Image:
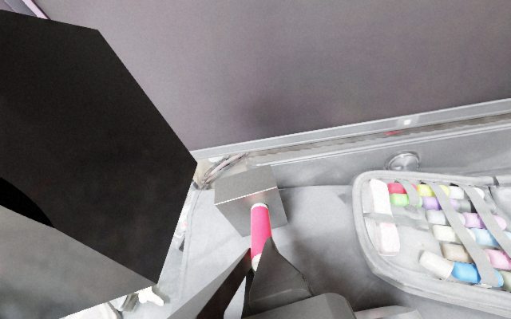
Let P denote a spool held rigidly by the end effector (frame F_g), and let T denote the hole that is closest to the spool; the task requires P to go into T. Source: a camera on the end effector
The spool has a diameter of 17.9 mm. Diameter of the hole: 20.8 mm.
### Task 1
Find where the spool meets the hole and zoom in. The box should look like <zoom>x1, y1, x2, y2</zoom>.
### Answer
<zoom>190, 160, 310, 280</zoom>
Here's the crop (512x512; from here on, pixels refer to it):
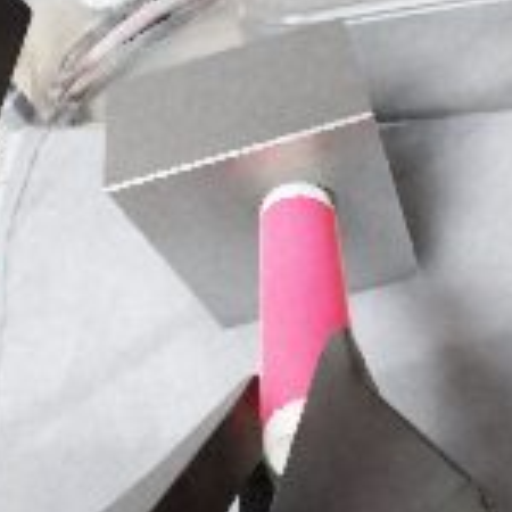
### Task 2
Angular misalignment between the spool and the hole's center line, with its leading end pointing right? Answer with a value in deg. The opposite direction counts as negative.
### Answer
+4
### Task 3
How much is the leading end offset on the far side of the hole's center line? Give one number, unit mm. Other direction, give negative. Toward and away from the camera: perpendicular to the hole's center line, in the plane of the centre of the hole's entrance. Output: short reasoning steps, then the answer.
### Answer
Leading end at (296, 209), hole at (297, 208)
Gap along the axis ≈ 5.1 mm
Pushed straight in, it lands at (293, 190)
Its miss has a component of 18.1 px towards the camera
Scale that way ≈ 2.16 px/mm
Offset = 18.1 / 2.16 = 8.4 mm
Final answer: -8.4
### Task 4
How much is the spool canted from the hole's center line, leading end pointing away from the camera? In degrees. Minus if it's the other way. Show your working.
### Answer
If it were straight, the spool would be seen about 60° from end-on
It's seen about 43° from end-on
Its back end leans 60 - 43 = 17° towards the camera, so its leading end points away from the camera
Final answer: +17
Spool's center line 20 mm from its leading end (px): (302, 276)
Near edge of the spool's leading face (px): (292, 181)
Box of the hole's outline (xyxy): [256, 184, 338, 230]
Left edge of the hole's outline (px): (257, 216)
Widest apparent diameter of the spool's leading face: 71 px
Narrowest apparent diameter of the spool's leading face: 54 px
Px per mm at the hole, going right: 4.0
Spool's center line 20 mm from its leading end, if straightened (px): (311, 290)
